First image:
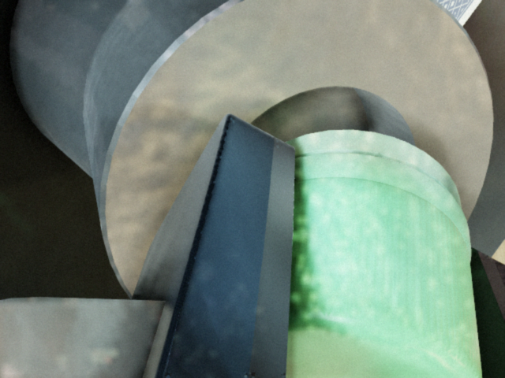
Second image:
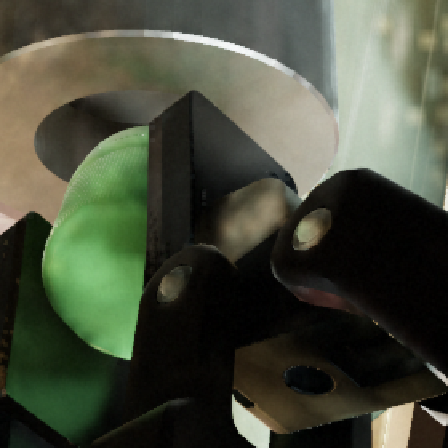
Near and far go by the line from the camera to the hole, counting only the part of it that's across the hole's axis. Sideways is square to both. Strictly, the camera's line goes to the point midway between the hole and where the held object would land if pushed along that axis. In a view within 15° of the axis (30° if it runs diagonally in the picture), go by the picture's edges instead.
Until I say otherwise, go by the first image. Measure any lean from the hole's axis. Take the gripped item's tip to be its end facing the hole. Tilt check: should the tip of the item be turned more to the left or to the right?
left
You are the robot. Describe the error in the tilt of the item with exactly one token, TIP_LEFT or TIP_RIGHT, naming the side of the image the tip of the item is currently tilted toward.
TIP_RIGHT
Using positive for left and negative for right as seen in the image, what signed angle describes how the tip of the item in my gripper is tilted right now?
-34°
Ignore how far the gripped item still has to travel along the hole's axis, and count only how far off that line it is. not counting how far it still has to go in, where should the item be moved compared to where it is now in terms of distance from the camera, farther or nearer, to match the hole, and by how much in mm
farther, 2.8 mm
